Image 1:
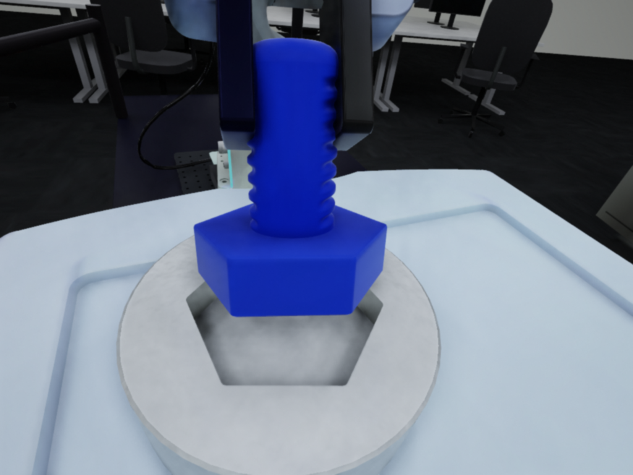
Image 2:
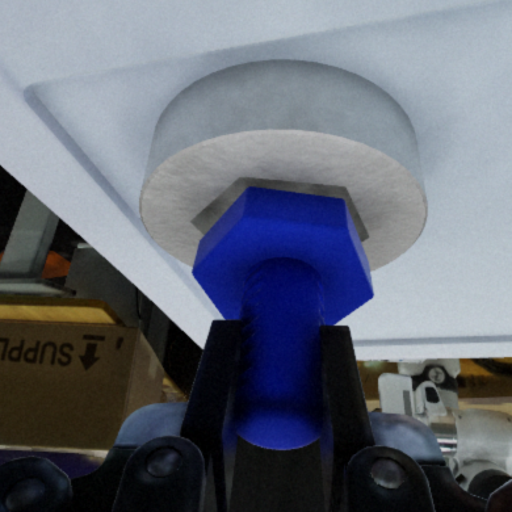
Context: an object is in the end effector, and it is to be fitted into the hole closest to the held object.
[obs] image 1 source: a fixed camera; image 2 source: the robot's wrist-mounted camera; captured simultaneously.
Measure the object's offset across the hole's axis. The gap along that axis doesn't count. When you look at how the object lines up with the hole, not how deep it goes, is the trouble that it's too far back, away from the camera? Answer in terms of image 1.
Yes
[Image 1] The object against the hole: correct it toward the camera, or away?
toward the camera
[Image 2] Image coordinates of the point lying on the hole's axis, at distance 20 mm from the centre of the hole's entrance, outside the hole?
(279, 286)
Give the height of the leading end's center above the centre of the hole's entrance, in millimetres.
10 mm
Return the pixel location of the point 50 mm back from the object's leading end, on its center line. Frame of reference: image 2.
(277, 403)
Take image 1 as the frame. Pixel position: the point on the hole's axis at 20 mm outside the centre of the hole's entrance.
(290, 250)
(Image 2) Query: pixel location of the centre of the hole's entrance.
(280, 229)
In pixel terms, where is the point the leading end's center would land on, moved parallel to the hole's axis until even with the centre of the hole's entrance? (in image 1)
(290, 294)
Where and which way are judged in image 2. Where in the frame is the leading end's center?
(284, 251)
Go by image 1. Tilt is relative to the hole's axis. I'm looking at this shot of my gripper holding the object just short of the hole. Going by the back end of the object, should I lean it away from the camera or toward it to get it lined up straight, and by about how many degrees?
Toward the camera, 18°
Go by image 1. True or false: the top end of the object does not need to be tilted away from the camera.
True
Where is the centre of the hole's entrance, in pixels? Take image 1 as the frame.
(287, 301)
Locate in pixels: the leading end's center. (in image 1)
(292, 271)
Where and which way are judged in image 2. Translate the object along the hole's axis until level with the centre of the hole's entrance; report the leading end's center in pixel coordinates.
(285, 225)
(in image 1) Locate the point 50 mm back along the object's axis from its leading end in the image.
(291, 77)
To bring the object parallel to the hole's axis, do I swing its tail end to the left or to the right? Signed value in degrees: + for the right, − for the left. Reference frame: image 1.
4
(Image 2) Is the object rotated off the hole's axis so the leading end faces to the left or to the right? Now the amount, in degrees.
Right, 1°
